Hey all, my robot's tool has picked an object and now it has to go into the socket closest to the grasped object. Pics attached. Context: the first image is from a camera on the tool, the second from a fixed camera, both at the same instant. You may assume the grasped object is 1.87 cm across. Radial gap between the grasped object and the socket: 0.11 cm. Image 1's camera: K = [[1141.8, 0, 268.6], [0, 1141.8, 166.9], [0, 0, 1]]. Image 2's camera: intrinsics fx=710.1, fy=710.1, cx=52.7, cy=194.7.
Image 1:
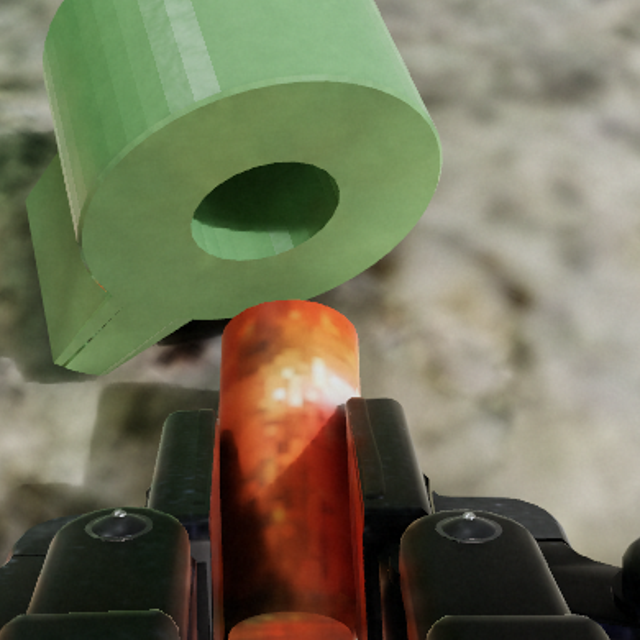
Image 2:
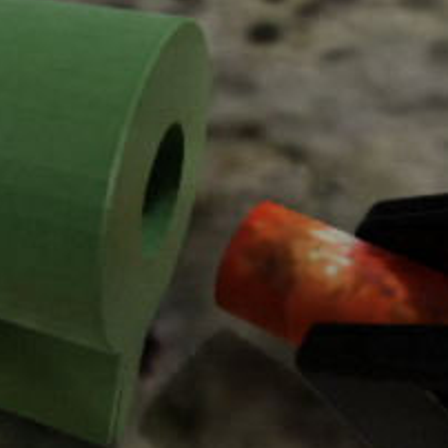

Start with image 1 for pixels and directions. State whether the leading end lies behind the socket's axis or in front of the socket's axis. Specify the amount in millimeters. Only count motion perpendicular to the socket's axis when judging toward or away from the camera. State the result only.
Behind, 12.8 mm
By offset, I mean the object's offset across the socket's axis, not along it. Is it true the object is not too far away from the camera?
No
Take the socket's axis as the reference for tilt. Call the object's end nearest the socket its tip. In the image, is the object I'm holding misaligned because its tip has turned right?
Yes
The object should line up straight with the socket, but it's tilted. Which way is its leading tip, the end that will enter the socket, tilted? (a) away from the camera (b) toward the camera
a
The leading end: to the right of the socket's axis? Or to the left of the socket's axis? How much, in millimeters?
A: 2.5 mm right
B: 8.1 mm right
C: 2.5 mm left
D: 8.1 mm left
C
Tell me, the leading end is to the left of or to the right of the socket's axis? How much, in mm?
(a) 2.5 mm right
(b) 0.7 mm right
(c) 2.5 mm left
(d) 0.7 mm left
c
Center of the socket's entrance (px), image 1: (266, 213)
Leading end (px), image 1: (289, 342)
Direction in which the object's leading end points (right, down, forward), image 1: [0.01, -0.71, 0.71]
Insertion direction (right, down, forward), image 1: [-0.26, -0.75, 0.61]
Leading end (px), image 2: (246, 255)
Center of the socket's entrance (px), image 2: (163, 190)
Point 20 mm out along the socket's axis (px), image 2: (300, 220)
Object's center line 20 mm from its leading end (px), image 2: (371, 313)
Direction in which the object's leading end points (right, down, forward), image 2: [-0.74, -0.36, 0.56]
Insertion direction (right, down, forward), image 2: [-0.90, -0.21, 0.37]
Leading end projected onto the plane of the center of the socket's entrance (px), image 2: (168, 236)
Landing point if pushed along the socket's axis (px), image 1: (265, 268)
